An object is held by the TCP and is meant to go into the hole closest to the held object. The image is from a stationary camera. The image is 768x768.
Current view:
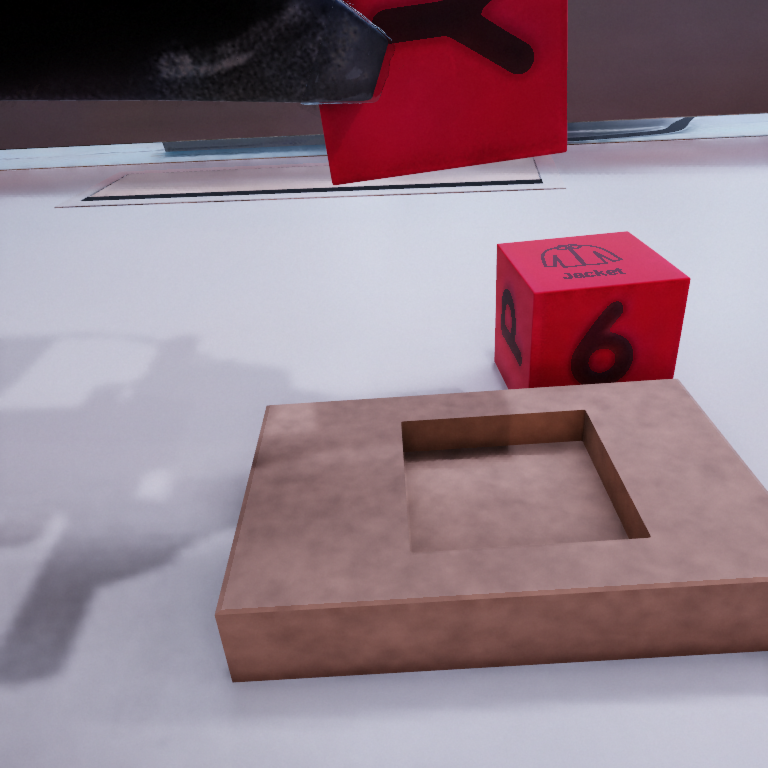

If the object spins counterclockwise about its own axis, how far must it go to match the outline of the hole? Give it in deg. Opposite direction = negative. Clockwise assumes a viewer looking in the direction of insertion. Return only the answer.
-1

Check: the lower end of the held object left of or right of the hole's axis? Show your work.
Bottom at (436, 145), hole at (509, 471)
Gap along the axis ≈ 79.3 mm
Pushed straight in, it lands at (443, 418)
Its miss has a component of 65.3 px left
Scale that way ≈ 3.56 px/mm
Offset = 65.3 / 3.56 = 18.3 mm
Answer: left

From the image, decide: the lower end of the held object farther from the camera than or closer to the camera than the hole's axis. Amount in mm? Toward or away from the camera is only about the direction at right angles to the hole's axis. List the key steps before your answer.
Bottom at (436, 145), hole at (509, 471)
Gap along the axis ≈ 79.3 mm
Pushed straight in, it lands at (443, 418)
Its miss has a component of 52.3 px farther from the camera
Scale that way ≈ 2.02 px/mm
Offset = 52.3 / 2.02 = 25.9 mm
Answer: 25.9 mm farther

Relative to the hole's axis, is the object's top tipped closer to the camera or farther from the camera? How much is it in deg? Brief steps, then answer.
If it were straight, the object would be seen about 79° from end-on
It's seen about 78° from end-on
Its top leans 79 - 78 = 1° closer to the camera, so its bottom points farther from the camera
Answer: 1° closer

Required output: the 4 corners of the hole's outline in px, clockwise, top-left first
(400, 421), (585, 409), (651, 537), (410, 552)

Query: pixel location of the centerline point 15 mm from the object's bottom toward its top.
(430, 78)

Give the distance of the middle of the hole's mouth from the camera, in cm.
18.8 cm

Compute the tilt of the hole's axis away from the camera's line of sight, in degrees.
53

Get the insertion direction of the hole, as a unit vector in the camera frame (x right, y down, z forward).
[0.07, 0.87, 0.49]

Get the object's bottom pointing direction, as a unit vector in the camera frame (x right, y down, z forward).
[0.13, 0.85, 0.51]

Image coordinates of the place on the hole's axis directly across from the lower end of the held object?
(518, 166)

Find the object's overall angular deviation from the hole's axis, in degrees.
4
